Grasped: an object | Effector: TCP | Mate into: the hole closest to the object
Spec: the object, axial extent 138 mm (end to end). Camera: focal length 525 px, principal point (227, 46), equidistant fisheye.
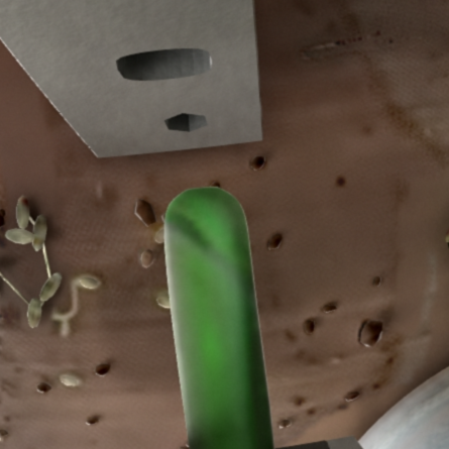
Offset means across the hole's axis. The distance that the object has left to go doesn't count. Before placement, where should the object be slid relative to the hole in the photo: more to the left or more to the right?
It should be slid more to the left.

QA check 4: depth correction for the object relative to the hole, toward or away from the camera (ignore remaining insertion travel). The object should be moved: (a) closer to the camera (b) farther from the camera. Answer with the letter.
b
